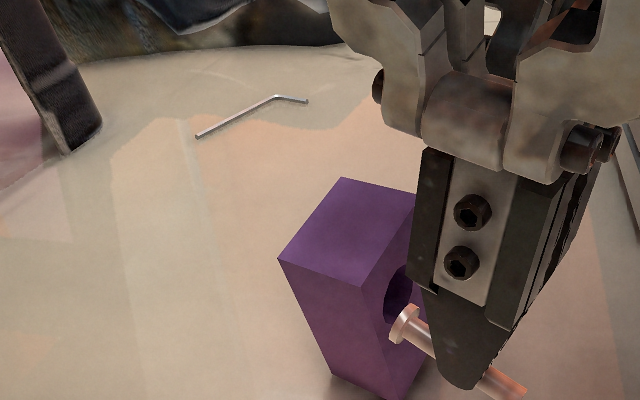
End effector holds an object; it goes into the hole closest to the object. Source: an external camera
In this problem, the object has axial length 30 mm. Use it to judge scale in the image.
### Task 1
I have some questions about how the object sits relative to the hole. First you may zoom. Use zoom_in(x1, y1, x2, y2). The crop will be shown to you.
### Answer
zoom_in(330, 130, 600, 400)
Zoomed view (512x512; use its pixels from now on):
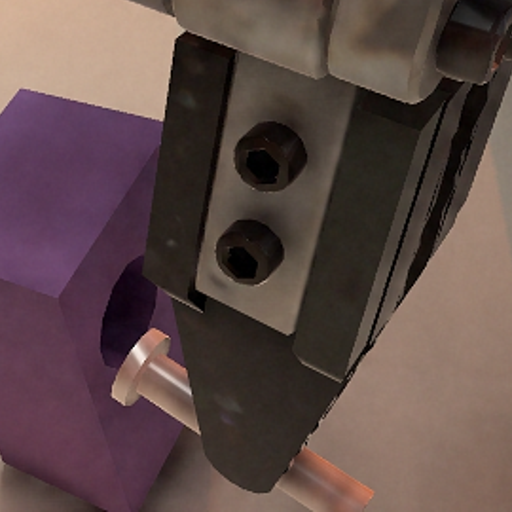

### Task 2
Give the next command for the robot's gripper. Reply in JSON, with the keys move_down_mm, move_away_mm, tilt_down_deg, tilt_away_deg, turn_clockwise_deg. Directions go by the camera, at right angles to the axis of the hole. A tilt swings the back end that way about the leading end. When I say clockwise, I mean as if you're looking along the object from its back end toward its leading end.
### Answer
{"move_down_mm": -5.8, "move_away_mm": 8.0, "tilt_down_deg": -13, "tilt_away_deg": -8, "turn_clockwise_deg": 0}

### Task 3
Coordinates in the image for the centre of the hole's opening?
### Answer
[130, 312]

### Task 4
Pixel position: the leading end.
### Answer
[134, 362]

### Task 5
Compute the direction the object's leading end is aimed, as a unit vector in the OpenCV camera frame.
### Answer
[-0.77, -0.46, 0.44]

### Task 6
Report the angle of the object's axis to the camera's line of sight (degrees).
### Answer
77

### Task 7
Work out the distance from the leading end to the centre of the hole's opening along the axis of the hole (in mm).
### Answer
6

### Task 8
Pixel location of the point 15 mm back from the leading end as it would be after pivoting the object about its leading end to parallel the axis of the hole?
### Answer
[250, 406]

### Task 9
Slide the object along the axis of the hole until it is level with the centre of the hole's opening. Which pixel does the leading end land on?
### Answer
[91, 346]

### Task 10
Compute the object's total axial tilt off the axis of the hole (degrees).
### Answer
16
